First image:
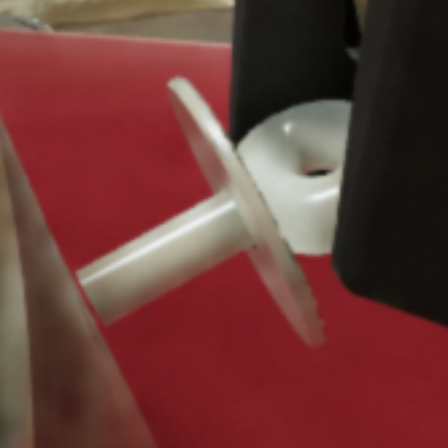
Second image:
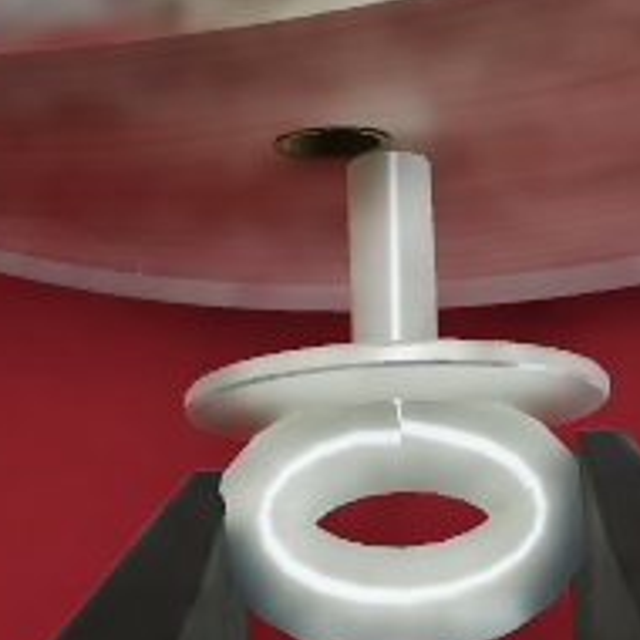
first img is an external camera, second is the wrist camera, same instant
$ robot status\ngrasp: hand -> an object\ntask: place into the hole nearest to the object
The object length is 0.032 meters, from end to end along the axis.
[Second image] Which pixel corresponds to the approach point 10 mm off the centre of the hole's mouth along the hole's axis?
(338, 295)
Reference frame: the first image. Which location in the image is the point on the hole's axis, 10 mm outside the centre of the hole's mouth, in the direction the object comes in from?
(184, 254)
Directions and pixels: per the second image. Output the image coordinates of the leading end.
(388, 165)
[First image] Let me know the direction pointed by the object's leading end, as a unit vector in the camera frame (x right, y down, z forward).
[-0.87, 0.48, -0.02]
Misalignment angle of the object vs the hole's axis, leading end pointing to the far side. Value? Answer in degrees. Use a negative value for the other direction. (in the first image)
3
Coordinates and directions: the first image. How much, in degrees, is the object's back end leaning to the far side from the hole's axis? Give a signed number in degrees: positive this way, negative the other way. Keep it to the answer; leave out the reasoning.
-3
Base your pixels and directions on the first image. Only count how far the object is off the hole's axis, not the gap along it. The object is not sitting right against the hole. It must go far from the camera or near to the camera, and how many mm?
Near to the camera, by 4 mm.
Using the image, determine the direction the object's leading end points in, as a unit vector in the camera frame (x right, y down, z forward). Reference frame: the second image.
[-0.05, -0.92, 0.40]
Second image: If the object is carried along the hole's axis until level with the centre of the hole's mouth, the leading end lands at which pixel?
(387, 151)
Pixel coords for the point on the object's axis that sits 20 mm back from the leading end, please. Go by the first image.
(285, 191)
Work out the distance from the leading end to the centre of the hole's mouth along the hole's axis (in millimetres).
1 mm
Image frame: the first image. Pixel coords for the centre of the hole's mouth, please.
(79, 302)
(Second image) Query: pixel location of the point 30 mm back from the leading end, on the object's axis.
(407, 630)
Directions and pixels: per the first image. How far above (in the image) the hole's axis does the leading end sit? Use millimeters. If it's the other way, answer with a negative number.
0
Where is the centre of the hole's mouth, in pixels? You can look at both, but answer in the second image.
(332, 146)
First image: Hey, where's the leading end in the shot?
(90, 299)
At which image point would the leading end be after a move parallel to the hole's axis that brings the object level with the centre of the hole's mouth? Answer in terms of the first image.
(81, 303)
